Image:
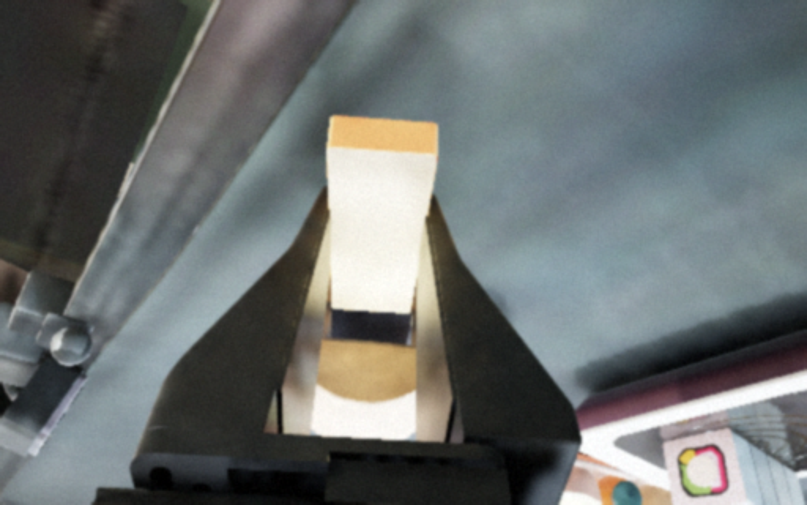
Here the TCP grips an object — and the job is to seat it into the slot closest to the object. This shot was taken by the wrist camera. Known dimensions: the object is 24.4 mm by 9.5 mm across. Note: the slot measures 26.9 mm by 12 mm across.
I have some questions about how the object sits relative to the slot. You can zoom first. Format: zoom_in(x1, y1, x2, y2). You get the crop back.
zoom_in(160, 70, 500, 410)
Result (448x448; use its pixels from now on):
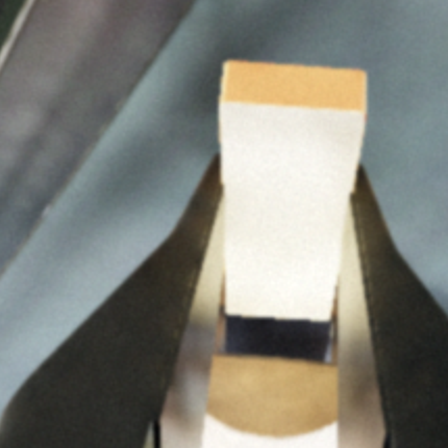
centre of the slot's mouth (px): x=277, y=335
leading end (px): x=279, y=300
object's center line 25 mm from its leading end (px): x=283, y=244
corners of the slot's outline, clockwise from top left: x=225, y=309, x=333, y=319, x=330, y=362, x=219, y=352
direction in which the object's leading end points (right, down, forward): [-0.07, 0.54, 0.84]
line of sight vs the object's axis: 28.7°
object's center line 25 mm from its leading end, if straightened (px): x=284, y=241
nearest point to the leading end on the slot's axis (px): x=279, y=316
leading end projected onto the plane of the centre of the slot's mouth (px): x=277, y=319
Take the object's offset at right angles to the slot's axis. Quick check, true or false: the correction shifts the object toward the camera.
True
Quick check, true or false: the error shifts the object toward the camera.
False
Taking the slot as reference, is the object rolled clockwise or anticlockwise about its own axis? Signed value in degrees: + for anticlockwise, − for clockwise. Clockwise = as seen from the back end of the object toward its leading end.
1.7
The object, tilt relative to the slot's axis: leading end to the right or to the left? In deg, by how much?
0.6° right
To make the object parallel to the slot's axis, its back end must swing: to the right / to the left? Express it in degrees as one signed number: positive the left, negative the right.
-0.6
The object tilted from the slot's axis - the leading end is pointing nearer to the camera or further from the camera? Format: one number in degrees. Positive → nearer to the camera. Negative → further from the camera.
-2.0
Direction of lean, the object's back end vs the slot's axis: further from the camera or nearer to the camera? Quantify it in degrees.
2.0° nearer
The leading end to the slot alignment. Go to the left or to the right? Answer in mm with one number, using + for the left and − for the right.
-0.4
